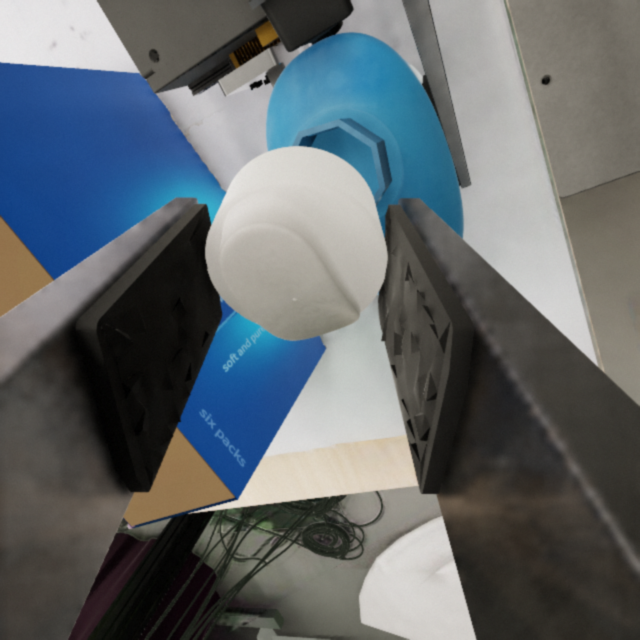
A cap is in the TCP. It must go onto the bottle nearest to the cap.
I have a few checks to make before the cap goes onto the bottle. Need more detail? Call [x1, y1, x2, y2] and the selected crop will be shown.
[150, 70, 420, 340]
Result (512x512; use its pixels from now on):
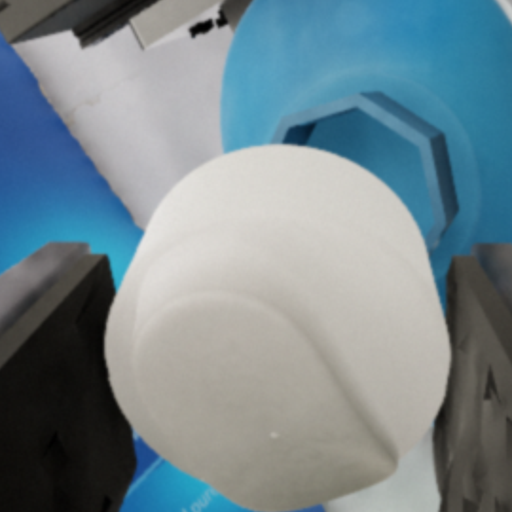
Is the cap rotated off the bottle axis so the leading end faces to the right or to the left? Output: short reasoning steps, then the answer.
Leading end at (285, 292)
20 mm back along its center line: (275, 403)
If it were straight, that would be at (211, 346)
The difference has a component of 56.2 px to the right
At about 10.64 px/mm, that's 56.2 / 10.64 = 5.3 mm
Its tail end leans asin(5.3 / 20) = 15° that way, so its leading end points to the left
Answer: left
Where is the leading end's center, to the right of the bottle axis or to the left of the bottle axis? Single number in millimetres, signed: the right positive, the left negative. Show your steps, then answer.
Leading end at (285, 292), bottle at (344, 207)
Gap along the axis ≈ 22.3 mm
Pushed straight on, it lands at (338, 252)
Its miss has a component of 5.0 px to the left
Scale that way ≈ 7.39 px/mm
Offset = 5.0 / 7.39 = 0.7 mm
Answer: -0.7
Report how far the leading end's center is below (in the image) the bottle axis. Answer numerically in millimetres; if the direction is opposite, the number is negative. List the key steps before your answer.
Leading end at (285, 292), bottle at (344, 207)
Gap along the axis ≈ 22.3 mm
Pushed straight on, it lands at (338, 252)
Its miss has a component of 45.8 px toward the bottom of the picture
Scale that way ≈ 7.88 px/mm
Offset = 45.8 / 7.88 = 5.8 mm
Answer: 5.8
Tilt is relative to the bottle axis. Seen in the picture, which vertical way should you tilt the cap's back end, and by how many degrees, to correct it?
Up, 15°
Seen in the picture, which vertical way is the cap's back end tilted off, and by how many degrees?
Down, 15°
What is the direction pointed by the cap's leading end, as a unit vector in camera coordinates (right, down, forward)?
[0.01, -0.67, 0.74]
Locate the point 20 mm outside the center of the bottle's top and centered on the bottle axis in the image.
(296, 234)
